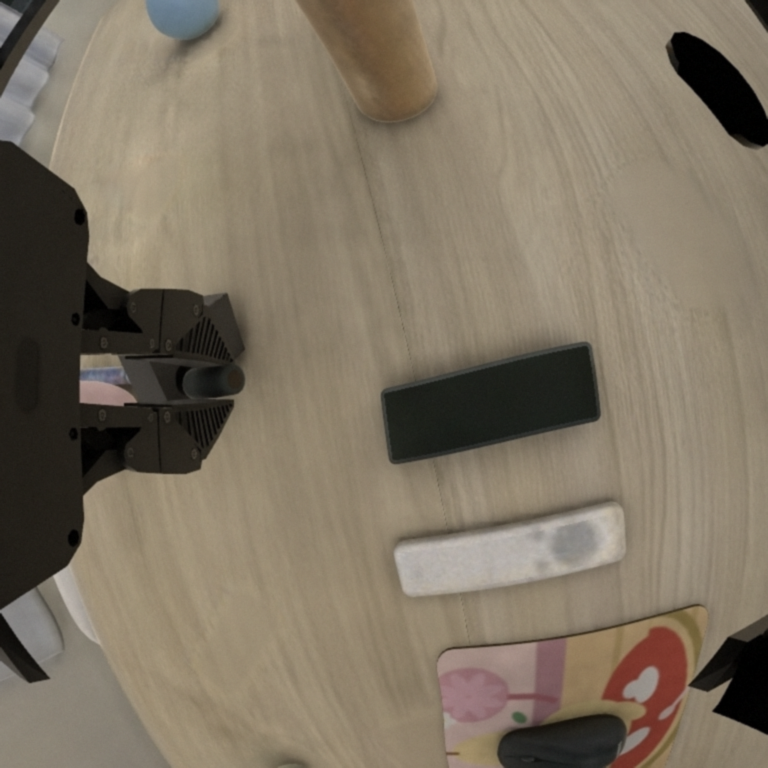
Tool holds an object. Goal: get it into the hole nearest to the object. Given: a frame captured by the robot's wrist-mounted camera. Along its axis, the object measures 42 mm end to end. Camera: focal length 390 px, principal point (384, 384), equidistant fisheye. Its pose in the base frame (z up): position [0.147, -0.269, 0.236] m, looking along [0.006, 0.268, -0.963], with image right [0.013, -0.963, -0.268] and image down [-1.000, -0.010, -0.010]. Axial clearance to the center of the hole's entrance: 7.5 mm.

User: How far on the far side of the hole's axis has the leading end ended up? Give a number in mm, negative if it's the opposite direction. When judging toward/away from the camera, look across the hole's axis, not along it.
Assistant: -0.6

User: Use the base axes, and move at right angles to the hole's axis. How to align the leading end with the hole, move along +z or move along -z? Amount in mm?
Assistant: 0.6 mm -z

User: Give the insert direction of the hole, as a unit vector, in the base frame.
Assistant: [0.00, 1.00, 0.00]

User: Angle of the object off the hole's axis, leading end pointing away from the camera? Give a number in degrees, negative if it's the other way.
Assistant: 15

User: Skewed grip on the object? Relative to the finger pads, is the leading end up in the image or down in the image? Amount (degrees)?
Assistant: 0 degrees

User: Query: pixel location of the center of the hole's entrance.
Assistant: (186, 379)

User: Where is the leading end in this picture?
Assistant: (194, 383)

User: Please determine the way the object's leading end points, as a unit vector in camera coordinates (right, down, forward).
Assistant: [-0.86, 0.00, 0.51]

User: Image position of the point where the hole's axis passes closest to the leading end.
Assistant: (195, 379)

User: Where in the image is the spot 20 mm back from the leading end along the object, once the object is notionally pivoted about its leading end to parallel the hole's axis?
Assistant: (219, 384)

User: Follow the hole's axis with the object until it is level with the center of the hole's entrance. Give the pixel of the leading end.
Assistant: (185, 383)

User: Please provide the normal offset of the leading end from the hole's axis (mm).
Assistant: 2.7

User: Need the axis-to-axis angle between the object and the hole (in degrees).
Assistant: 15
